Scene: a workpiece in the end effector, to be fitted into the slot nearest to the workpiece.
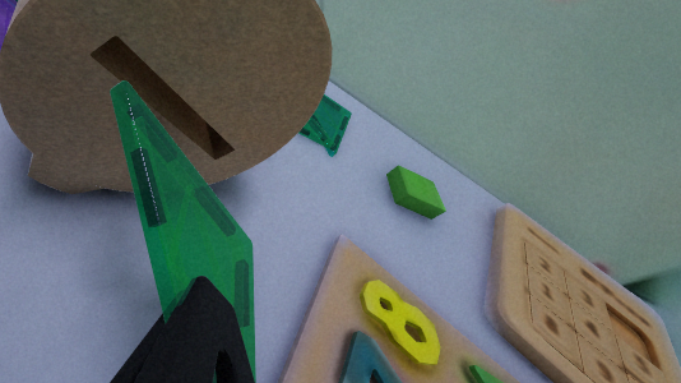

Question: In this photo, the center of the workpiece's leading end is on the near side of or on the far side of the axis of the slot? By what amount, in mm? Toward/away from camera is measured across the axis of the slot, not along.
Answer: near side, 0.2 mm
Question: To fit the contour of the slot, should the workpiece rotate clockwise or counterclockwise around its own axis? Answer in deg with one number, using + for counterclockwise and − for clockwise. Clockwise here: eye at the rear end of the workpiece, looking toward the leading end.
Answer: -1
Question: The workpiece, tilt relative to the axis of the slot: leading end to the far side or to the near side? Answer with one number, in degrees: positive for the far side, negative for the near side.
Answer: 24
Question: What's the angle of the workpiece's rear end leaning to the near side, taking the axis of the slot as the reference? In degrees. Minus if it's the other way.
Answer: 24
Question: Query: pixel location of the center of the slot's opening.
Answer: (177, 112)
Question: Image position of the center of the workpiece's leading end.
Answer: (189, 172)
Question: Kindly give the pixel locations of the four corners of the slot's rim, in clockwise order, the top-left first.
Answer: (88, 54), (115, 34), (235, 150), (215, 160)
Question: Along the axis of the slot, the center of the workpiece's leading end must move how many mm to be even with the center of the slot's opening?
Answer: 27.5 mm
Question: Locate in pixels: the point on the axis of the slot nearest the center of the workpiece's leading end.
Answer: (188, 173)
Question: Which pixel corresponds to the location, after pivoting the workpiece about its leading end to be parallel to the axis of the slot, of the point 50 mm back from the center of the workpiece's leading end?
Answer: (224, 360)
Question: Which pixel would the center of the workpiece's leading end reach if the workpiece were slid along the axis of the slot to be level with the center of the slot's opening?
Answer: (178, 111)
